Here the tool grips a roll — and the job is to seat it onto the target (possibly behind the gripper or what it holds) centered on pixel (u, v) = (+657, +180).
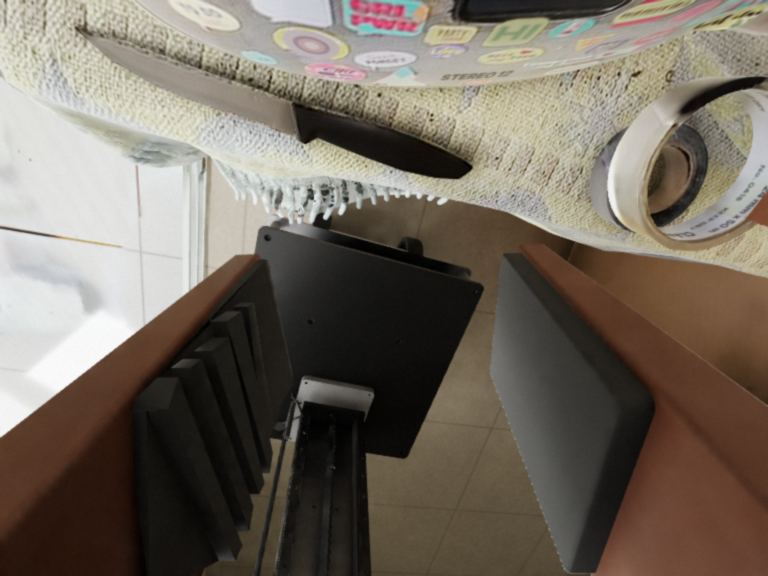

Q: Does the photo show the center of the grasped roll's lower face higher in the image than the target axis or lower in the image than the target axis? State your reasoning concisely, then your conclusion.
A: Leading end at [683, 162], target at [657, 180]
Gap along the axis ≈ 12.0 mm
Pushed straight on, it lands at [668, 160]
Its miss has a component of 22.2 px toward the top of the picture
Scale that way ≈ 1.74 px/mm
Offset = 22.2 / 1.74 = 12.8 mm
=> Higher
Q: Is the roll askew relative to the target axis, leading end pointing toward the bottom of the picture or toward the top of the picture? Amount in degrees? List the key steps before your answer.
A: Leading end at [683, 162]
20 mm back along its center line: [711, 168]
If it were straight, that would be at [712, 166]
The difference has a component of 2.2 px toward the bottom of the picture
At about 2.04 px/mm, that's 2.2 / 2.04 = 1.1 mm
Its back end leans asin(1.1 / 20) = 3° that way, so its leading end points toward the top of the picture
=> Up, 3°
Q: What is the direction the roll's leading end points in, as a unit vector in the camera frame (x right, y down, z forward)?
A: [-0.08, -0.47, 0.88]
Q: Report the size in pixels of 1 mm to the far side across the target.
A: 1.4
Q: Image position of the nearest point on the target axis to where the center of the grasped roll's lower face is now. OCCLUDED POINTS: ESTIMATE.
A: [671, 183]
